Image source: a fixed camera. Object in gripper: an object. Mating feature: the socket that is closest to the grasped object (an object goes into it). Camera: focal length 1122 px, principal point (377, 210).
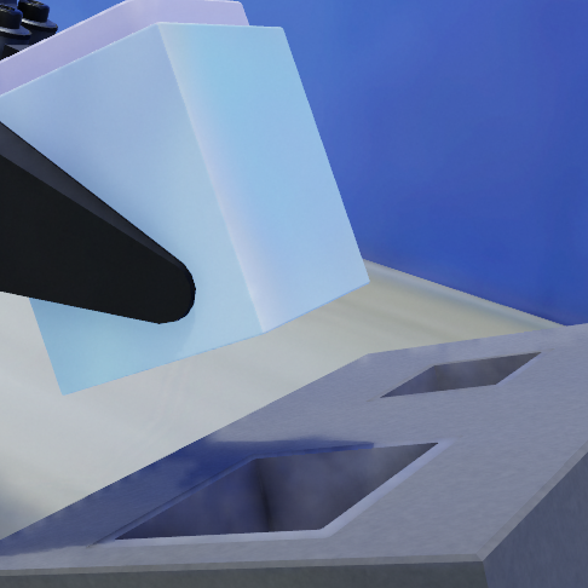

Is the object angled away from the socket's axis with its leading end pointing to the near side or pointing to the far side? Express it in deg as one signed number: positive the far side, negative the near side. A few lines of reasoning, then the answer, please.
If it were straight, the object would be seen about 84° from end-on
It's seen about 87° from end-on
Its rear end leans 87 - 84 = 3° to the far side, so its leading end points to the near side
Answer: -3
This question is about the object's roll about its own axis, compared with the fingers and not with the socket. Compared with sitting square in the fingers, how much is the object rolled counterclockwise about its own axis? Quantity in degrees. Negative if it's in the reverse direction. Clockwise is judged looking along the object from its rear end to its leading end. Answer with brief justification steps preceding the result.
Across its leading end, its midline runs from (133, 365) to (323, 305)
Square in the fingers, that would run from (132, 365) to (324, 305)
So it's rolled about 1° clockwise
Answer: -1
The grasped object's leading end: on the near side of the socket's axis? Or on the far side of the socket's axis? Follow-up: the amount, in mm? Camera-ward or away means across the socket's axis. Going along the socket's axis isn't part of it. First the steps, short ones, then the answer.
Leading end at (224, 336), socket at (283, 489)
Gap along the axis ≈ 22.6 mm
Pushed straight in, it lands at (261, 499)
Its miss has a component of 4.3 px to the near side
Scale that way ≈ 1.84 px/mm
Offset = 4.3 / 1.84 = 2.3 mm
Answer: near side, 2.3 mm
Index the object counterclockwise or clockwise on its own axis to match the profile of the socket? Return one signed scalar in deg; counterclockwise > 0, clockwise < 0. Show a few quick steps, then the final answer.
Across its leading end, its midline runs from (133, 365) to (323, 305)
Matched to the socket, that would run from (139, 362) to (318, 308)
So it's rolled about 5° counterclockwise
Answer: -5
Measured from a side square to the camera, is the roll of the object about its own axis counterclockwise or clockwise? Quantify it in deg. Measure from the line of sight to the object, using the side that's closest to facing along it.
clockwise, 33°
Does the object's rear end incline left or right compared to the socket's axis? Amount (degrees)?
left, 6°
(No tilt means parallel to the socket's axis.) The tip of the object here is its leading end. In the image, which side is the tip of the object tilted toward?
Right
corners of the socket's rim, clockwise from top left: (113, 539), (254, 458), (439, 442), (321, 529)
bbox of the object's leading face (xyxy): [60, 282, 371, 396]
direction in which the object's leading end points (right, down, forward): [0.32, 0.95, 0.00]
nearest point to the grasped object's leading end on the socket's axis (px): (246, 329)
